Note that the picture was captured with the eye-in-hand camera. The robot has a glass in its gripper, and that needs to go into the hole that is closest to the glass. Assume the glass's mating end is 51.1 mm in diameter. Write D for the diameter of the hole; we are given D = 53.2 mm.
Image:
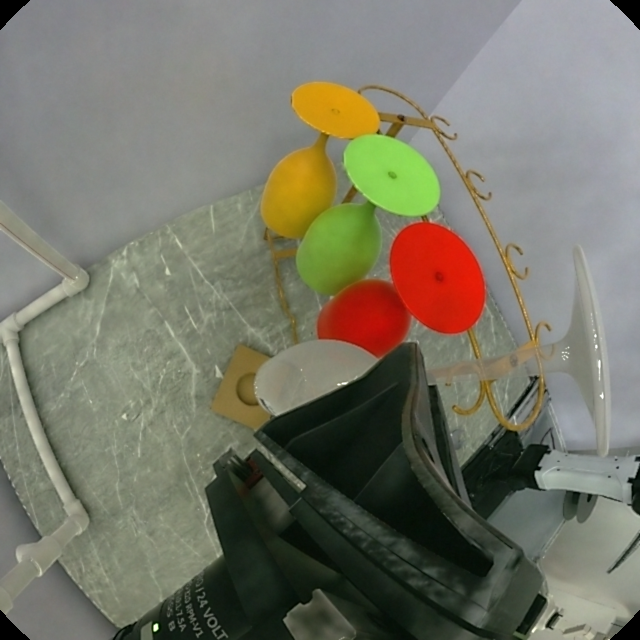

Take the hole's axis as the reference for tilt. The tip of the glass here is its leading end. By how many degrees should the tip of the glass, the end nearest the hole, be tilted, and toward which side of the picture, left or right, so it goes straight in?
19° to the right
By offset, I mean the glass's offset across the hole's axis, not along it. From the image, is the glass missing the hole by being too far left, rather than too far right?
No
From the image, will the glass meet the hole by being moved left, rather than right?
Yes
